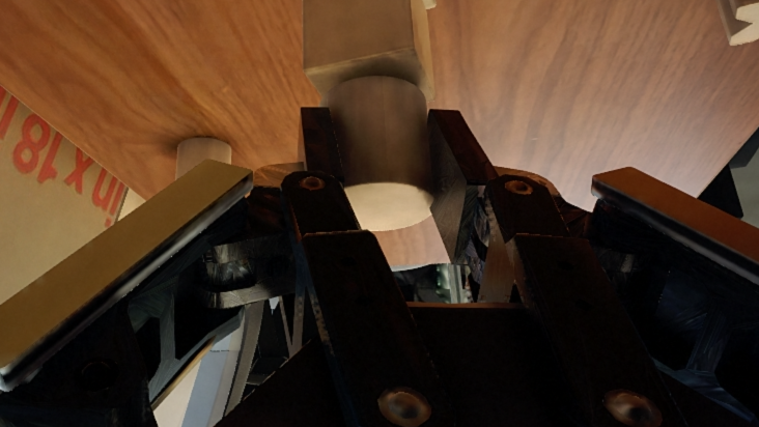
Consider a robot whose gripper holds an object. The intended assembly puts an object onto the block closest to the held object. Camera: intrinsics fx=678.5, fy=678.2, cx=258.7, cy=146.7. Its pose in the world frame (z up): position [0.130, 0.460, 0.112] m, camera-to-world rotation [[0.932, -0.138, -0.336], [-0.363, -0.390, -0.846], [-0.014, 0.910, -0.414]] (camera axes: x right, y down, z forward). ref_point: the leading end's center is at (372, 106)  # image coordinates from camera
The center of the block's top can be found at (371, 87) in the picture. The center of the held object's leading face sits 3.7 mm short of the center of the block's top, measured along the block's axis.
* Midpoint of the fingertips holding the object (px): (375, 143)
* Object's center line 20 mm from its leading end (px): (376, 172)
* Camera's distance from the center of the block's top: 18.3 cm
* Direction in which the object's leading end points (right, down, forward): [0.03, -0.87, 0.50]
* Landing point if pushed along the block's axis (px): (371, 94)

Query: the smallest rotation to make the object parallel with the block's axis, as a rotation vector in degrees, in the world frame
[6, -1, 0]

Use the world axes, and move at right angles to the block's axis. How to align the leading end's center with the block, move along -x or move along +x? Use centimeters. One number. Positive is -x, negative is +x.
-0.10

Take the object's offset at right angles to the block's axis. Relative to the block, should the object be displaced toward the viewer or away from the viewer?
Toward the viewer

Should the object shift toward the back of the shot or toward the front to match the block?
Toward the front

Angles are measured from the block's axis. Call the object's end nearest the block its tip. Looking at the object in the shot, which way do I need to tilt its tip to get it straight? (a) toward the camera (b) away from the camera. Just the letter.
a

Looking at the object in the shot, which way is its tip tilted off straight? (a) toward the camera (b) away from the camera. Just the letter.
b

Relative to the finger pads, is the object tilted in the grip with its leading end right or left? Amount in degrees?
1° right

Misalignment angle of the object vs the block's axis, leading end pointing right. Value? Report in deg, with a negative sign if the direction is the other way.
0

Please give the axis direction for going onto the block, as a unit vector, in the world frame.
[0.00, 0.00, -1.00]
